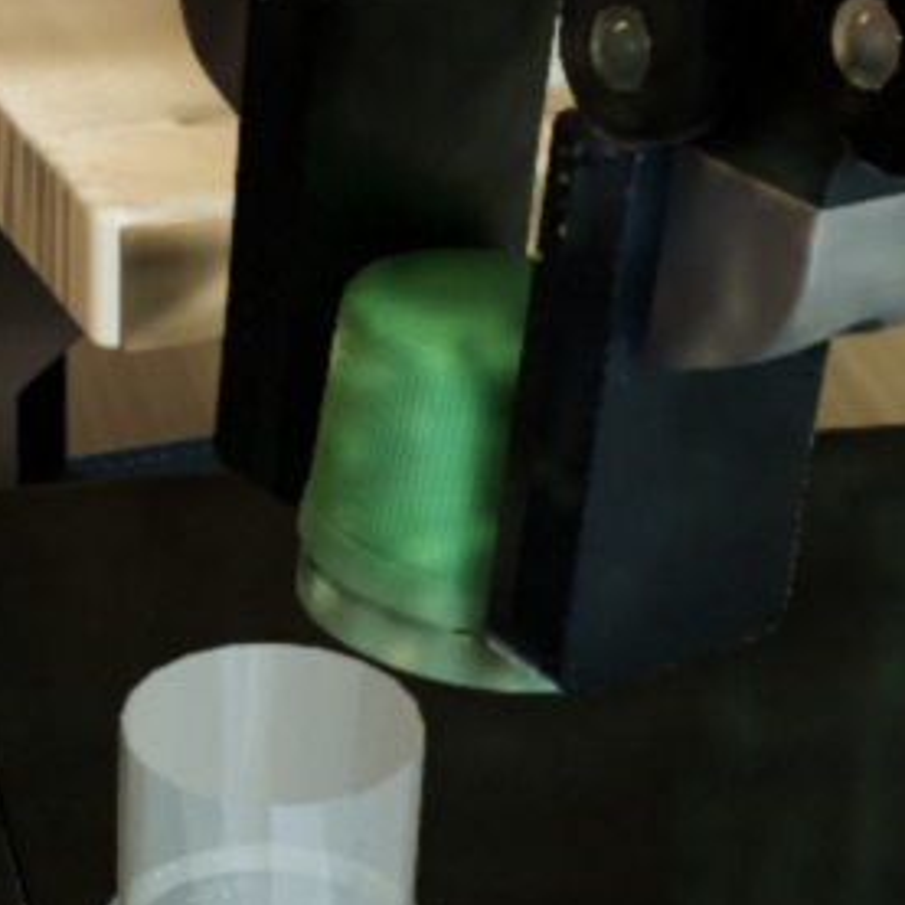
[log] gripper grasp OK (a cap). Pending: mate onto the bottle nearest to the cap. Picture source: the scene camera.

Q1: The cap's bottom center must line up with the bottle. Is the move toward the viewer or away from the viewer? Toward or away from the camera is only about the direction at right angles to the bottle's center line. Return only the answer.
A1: toward

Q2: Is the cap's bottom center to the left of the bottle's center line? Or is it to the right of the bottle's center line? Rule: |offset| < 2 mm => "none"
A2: right

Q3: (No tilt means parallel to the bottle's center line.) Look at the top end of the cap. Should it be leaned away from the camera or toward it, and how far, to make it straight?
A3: Toward the camera, 5 degrees

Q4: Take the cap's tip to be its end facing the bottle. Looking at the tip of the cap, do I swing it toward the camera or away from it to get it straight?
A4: Away

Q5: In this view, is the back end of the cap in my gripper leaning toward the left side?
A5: No

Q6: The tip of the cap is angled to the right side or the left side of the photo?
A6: It is angled to the left side.

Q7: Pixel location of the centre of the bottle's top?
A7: [273, 720]

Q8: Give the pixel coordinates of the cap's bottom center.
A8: [474, 610]

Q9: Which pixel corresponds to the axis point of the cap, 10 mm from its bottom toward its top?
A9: [499, 480]

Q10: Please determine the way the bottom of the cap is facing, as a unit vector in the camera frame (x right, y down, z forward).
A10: [-0.20, 0.90, 0.39]

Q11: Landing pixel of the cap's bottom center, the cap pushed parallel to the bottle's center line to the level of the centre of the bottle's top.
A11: [467, 709]

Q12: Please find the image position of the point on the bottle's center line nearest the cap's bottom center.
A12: [276, 619]

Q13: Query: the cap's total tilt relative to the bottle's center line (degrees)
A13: 8°
